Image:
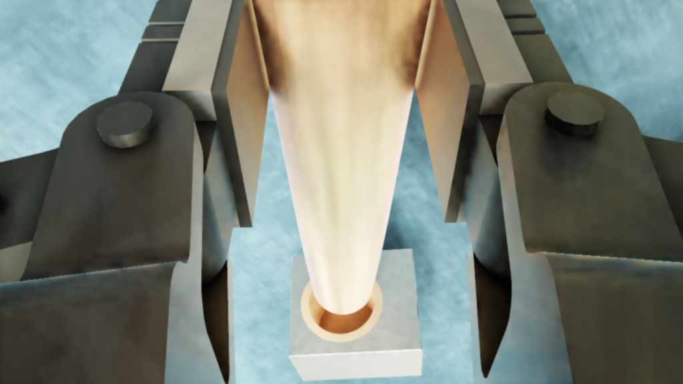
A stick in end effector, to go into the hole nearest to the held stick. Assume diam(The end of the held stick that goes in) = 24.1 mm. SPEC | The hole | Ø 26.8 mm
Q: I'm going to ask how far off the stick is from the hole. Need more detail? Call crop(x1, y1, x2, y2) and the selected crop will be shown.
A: crop(250, 134, 500, 384)
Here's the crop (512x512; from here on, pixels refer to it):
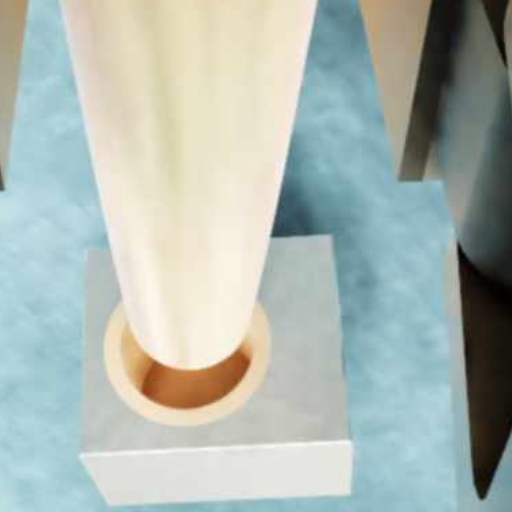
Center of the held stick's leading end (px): (189, 309)
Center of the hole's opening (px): (186, 343)
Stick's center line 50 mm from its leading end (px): (189, 220)
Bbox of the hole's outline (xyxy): [120, 282, 254, 409]
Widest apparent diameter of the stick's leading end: 123 px
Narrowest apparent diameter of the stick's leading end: 120 px
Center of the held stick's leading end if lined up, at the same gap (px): (178, 312)
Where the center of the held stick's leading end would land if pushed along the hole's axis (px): (197, 340)
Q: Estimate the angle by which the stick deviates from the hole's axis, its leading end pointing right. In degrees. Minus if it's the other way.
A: -3.6
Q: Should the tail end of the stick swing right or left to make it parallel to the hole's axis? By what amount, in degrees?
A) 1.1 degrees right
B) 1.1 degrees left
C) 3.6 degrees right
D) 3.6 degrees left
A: D
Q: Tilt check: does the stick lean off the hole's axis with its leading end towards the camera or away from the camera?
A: Away
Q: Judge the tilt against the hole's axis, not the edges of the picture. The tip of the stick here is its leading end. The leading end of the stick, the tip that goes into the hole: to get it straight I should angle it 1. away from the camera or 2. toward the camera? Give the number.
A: 2
